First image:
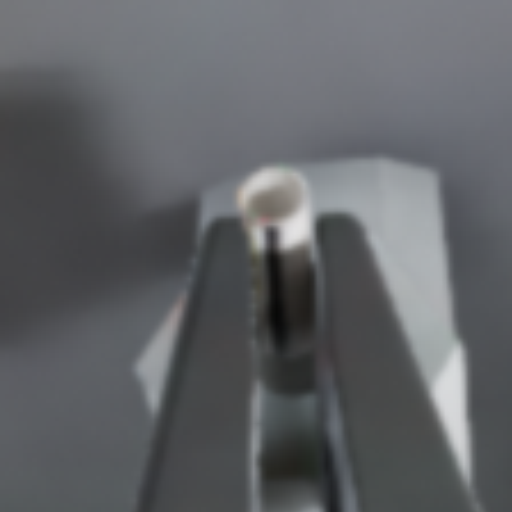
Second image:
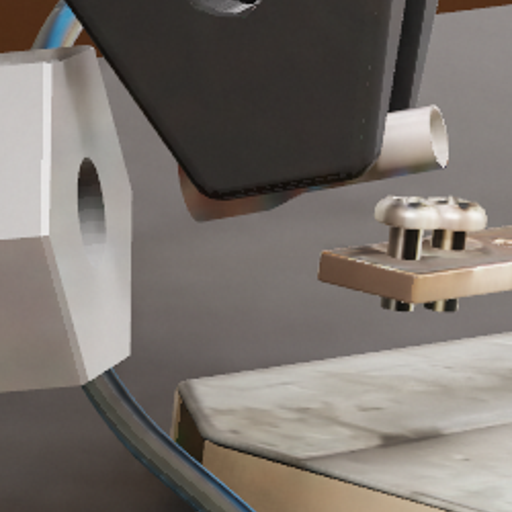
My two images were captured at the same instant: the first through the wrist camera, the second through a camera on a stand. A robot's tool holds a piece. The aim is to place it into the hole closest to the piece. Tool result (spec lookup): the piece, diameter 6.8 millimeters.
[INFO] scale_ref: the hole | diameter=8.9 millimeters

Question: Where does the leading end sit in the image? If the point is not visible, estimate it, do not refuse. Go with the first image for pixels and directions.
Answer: (285, 321)

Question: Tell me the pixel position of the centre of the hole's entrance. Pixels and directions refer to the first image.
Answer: (296, 353)

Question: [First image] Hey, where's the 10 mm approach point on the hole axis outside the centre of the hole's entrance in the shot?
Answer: (282, 293)

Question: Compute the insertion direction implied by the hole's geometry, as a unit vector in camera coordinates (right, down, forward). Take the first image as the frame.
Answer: [0.03, 0.52, 0.85]

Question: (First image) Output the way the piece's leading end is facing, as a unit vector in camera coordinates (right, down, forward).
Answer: [-0.05, 0.45, 0.89]

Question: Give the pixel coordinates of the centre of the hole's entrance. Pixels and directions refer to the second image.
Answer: (91, 212)

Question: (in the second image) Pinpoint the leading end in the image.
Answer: (192, 180)

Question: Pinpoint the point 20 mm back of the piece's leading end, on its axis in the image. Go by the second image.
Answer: (430, 138)

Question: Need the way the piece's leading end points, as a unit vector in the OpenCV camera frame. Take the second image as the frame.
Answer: [-0.95, 0.15, 0.28]

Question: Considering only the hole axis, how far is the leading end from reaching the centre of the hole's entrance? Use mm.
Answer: 8.6 mm

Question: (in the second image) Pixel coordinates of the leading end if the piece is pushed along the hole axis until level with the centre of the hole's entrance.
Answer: (88, 189)

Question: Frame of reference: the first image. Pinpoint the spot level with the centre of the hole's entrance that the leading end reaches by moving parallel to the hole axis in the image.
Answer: (297, 371)

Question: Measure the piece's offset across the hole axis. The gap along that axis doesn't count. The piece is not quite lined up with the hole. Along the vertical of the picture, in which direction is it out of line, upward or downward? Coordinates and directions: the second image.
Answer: Upward

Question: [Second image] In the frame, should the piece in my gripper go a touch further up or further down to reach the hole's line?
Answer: down

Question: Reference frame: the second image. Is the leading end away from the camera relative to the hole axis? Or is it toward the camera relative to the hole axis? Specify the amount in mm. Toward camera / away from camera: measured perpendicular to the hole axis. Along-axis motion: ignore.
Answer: Toward, 0.2 mm

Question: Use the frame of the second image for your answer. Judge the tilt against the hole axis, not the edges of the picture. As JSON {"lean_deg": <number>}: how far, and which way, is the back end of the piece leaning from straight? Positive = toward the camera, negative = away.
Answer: {"lean_deg": 5}

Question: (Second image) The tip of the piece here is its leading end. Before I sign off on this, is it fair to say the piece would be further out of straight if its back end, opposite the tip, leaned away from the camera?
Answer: No

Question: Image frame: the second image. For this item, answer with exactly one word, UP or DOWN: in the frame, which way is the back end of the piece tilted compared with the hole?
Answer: UP

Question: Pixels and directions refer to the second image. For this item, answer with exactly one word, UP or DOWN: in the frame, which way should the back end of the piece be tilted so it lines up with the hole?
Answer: DOWN

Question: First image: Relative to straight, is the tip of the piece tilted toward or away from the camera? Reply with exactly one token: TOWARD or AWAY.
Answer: AWAY
